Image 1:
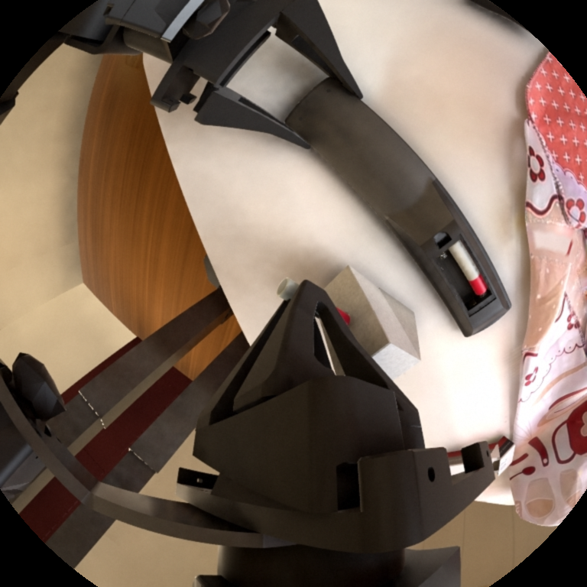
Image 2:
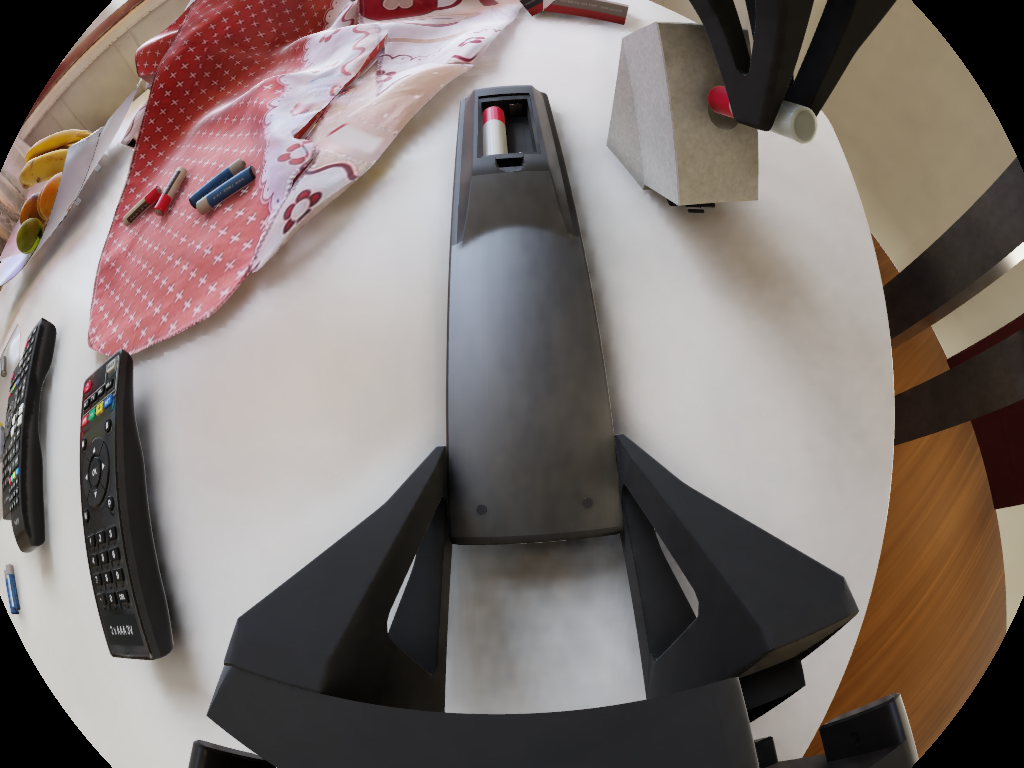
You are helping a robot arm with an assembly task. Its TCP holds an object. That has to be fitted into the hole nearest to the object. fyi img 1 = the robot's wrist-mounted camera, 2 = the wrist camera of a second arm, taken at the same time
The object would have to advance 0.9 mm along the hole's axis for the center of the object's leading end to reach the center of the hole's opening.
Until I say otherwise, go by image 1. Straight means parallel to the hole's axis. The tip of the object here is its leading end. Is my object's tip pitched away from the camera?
No.
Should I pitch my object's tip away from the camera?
Yes.
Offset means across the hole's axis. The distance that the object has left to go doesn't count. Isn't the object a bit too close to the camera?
Yes
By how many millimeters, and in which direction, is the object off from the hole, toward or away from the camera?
5.3 mm toward the camera
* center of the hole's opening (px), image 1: [340, 321]
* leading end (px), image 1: [345, 323]
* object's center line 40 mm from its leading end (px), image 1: [288, 290]
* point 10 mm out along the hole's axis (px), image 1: [329, 315]
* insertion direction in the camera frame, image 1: [0.76, 0.42, 0.49]
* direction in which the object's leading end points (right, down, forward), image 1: [0.79, 0.46, 0.40]
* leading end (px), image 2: [718, 99]
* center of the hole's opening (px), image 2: [724, 111]
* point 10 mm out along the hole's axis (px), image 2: [739, 113]
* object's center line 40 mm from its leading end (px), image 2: [795, 122]
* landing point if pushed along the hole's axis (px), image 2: [716, 99]
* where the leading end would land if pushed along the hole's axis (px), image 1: [346, 323]
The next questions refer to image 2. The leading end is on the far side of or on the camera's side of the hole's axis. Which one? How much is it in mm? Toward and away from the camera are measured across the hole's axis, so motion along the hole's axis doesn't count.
camera's side, 3.2 mm
